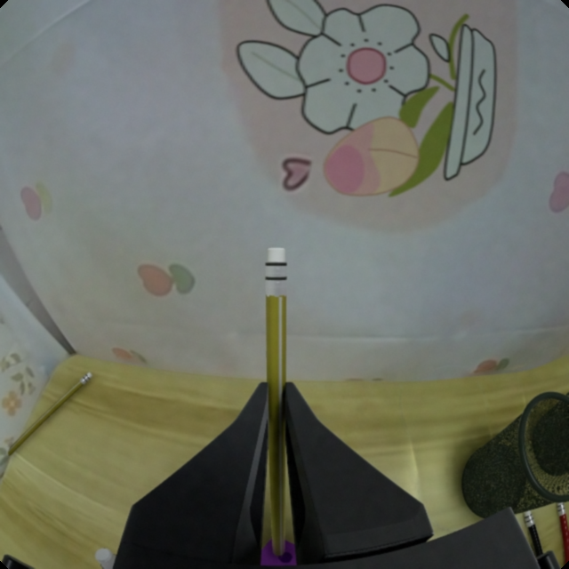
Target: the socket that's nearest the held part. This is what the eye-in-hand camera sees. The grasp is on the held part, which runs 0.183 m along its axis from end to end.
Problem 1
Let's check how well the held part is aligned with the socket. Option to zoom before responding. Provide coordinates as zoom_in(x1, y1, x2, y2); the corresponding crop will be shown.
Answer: zoom_in(210, 469, 310, 569)
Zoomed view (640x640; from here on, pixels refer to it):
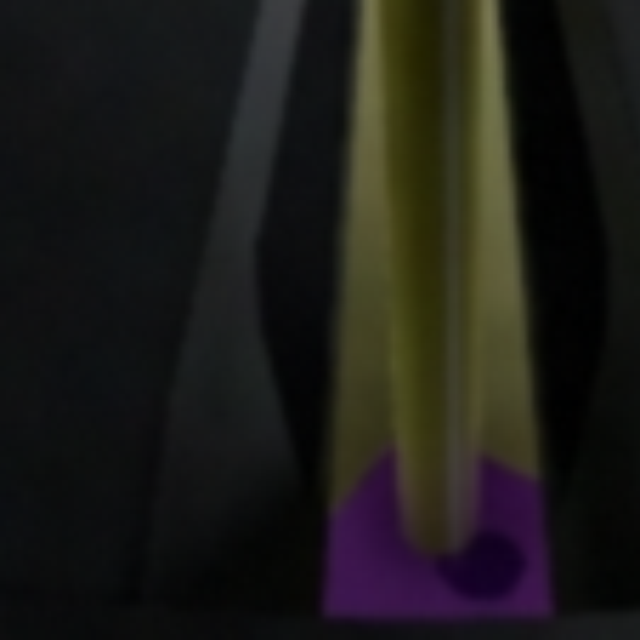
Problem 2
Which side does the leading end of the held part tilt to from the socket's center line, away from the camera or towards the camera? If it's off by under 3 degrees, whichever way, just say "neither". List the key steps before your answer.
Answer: If it were straight, the held part would be seen about 24° from end-on
It's seen about 29° from end-on
Its back end leans 29 - 24 = 5° away from the camera, so its leading end points towards the camera
=> towards
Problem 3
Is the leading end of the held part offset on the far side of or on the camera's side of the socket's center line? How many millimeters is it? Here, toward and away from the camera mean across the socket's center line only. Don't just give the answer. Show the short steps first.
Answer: Leading end at (439,528), socket at (482,565)
Gap along the axis ≈ 0.3 mm
Pushed straight in, it lands at (439,529)
Its miss has a component of 36.1 px away from the camera
Scale that way ≈ 7.88 px/mm
Offset = 36.1 / 7.88 = 4.6 mm
=> 4.6 mm to the far side
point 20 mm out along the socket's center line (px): (483,490)
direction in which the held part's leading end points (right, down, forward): [0.00, 1.00, 0.08]
